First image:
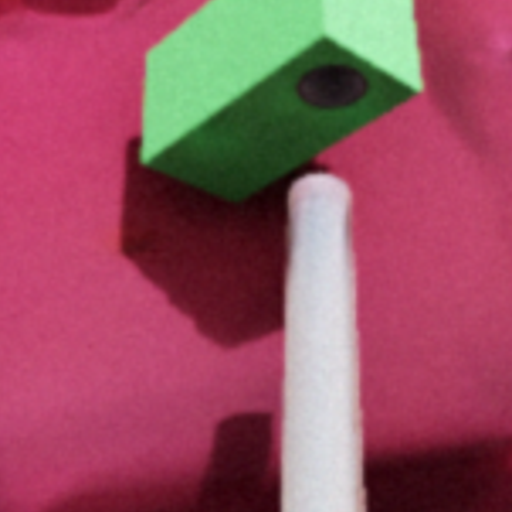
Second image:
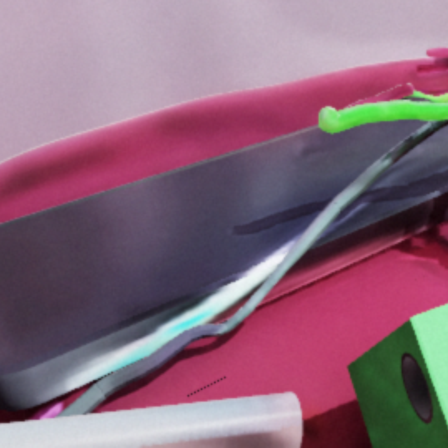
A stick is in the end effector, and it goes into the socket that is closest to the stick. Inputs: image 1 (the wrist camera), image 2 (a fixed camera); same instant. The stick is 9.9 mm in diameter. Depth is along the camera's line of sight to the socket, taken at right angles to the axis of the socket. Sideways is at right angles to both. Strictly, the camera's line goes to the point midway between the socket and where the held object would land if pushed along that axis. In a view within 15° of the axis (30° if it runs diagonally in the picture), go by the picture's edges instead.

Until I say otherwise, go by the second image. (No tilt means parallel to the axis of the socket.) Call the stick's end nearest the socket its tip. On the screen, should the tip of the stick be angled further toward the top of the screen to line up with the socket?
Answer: Yes
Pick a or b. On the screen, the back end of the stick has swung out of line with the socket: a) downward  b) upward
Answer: b
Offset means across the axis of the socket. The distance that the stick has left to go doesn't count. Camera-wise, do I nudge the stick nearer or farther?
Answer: nearer
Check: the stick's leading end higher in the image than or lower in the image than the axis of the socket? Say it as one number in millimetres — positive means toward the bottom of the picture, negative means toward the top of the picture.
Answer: -2.1
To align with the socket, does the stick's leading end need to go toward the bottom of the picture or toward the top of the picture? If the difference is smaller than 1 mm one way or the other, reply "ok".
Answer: Down
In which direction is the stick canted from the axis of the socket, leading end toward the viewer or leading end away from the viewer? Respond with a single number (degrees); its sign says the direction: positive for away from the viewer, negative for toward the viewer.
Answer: +10.7
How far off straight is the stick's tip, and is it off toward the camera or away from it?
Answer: 10.7°, away from the camera
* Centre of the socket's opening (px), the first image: [332, 87]
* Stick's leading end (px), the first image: [319, 196]
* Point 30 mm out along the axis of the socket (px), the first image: [341, 244]
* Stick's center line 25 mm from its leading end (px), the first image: [320, 317]
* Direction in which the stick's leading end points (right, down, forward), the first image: [0.00, -0.72, 0.70]
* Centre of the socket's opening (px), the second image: [416, 387]
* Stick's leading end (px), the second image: [291, 424]
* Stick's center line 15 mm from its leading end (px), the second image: [197, 437]
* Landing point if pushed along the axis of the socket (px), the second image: [408, 377]
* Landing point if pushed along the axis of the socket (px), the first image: [314, 88]
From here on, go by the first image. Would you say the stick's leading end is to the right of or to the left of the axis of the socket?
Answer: Left
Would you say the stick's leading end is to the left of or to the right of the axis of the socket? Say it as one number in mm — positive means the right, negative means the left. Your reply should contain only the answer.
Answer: -3.1
